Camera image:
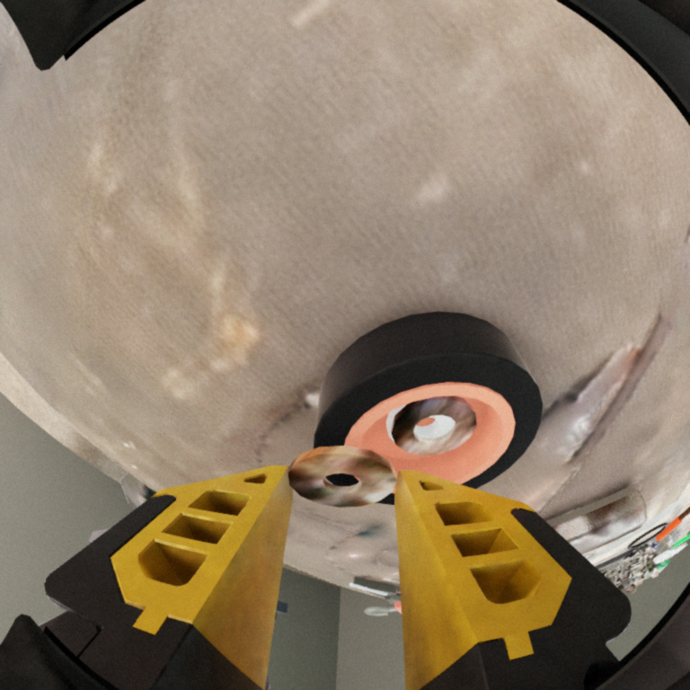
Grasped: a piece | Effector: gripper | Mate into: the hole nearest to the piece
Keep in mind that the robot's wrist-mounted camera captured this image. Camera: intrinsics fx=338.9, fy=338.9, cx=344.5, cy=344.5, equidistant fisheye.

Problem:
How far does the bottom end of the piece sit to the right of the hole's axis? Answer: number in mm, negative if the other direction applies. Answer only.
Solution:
-25.8

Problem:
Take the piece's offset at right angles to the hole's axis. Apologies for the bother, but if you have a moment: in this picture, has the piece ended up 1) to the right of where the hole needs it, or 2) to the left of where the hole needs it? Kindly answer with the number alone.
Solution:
2

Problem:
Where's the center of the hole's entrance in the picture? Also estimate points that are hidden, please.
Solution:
[430, 450]

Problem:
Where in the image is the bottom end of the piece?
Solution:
[342, 476]

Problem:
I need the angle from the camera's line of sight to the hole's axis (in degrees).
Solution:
53.7

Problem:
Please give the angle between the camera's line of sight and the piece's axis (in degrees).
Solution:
58.1

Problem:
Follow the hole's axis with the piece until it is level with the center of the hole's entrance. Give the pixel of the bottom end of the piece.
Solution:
[343, 454]

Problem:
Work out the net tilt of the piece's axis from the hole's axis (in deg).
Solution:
1.1
